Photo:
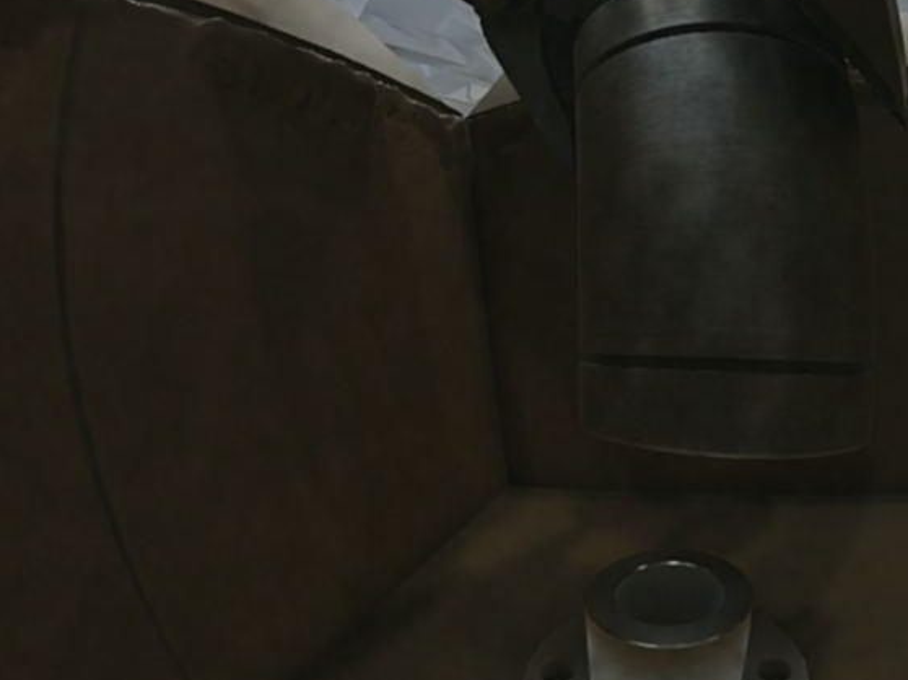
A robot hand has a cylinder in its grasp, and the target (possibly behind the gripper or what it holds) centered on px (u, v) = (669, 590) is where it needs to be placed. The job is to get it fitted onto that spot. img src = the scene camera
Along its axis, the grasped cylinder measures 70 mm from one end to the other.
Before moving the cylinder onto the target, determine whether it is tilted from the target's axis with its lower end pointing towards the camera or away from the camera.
Towards

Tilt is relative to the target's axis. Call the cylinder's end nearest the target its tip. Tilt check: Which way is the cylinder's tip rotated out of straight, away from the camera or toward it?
The tip is rotated 6.6° toward the camera.

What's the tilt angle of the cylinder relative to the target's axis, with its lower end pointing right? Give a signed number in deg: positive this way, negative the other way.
-3.8

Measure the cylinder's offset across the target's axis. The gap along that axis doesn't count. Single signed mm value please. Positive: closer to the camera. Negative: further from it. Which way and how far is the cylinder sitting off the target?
-15

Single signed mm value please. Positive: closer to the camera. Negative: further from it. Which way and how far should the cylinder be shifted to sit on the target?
15
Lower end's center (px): (724, 425)
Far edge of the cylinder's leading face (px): (717, 407)
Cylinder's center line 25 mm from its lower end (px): (726, 281)
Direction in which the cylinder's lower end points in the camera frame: [0.01, 0.99, 0.15]
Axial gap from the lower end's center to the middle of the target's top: 24 mm
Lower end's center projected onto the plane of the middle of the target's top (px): (721, 545)
